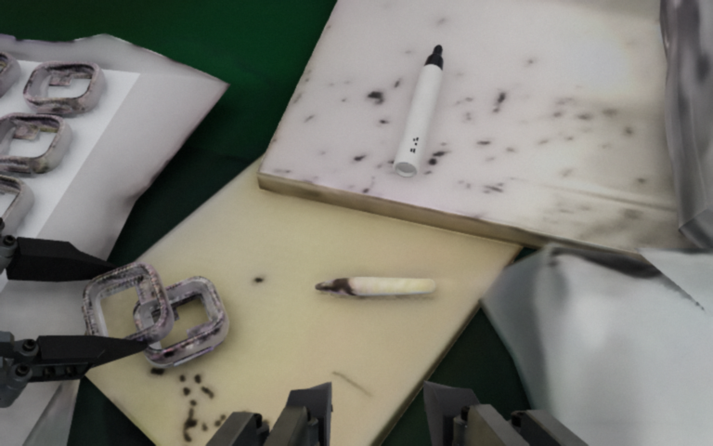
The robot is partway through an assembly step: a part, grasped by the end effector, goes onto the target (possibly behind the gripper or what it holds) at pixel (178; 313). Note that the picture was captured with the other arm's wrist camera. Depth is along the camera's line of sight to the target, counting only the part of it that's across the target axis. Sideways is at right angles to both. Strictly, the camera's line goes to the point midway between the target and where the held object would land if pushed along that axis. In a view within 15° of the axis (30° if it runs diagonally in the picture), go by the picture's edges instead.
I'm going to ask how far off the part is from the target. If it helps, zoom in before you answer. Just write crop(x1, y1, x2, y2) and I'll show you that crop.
crop(0, 120, 320, 440)
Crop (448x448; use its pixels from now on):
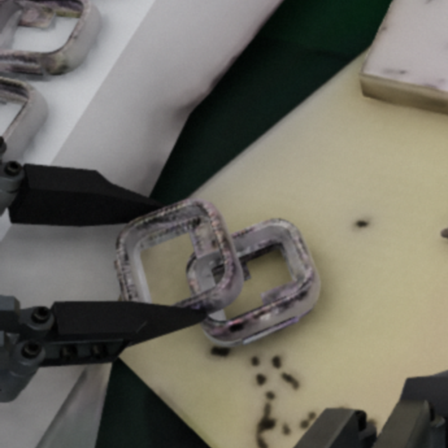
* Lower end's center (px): (183, 268)
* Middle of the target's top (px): (249, 270)
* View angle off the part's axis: 33°
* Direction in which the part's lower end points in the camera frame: [0.02, 0.56, 0.83]
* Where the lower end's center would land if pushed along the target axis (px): (184, 269)

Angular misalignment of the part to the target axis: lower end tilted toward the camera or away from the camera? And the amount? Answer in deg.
0°

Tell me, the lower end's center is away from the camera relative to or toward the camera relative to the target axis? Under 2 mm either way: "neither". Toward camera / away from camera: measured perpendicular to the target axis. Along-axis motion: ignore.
Away

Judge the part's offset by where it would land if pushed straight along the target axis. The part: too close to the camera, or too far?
Too far
